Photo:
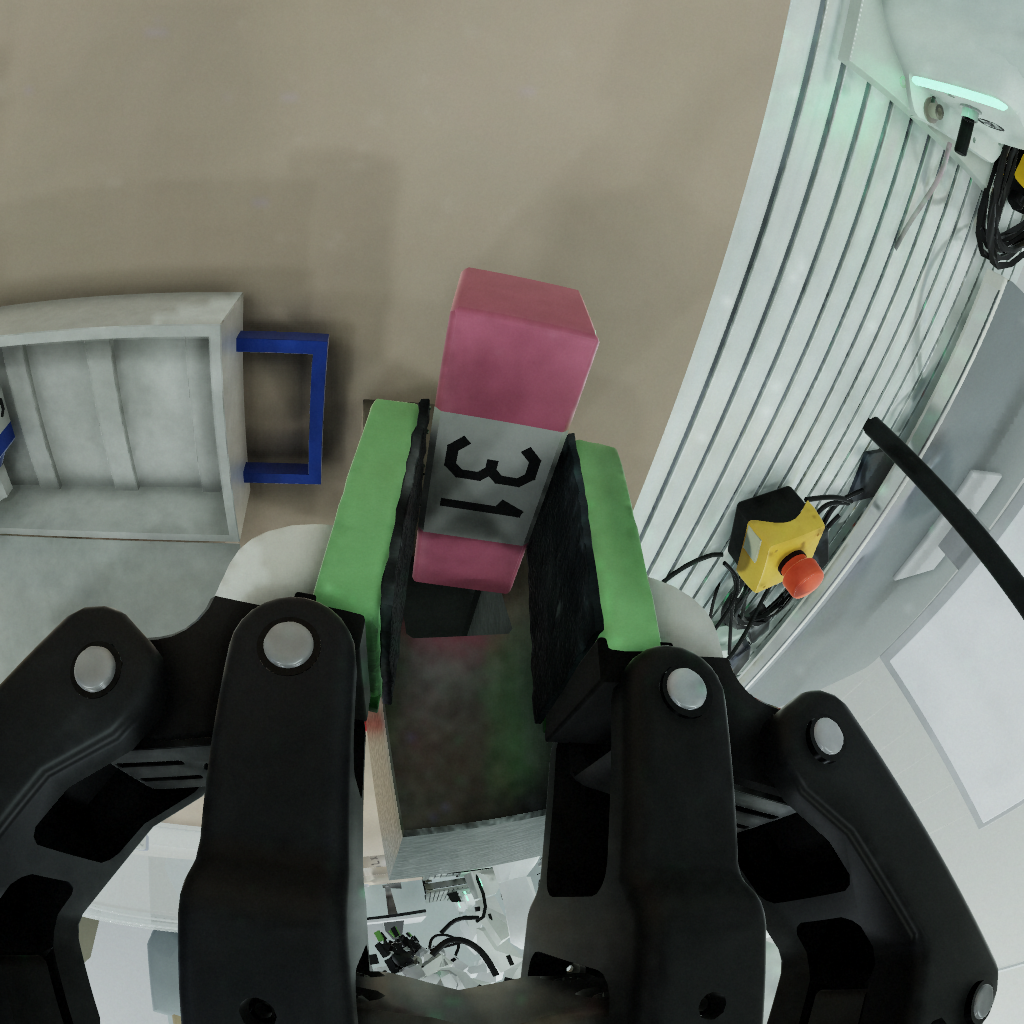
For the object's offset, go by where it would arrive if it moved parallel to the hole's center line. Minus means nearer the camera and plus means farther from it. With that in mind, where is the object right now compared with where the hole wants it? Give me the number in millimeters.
+8.7 mm

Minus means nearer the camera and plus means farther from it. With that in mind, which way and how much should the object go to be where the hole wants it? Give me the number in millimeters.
-8.7 mm

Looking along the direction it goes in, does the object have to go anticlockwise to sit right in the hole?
Yes

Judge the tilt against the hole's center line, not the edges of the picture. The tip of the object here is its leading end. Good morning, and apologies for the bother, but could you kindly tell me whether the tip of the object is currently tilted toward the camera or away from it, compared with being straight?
Away
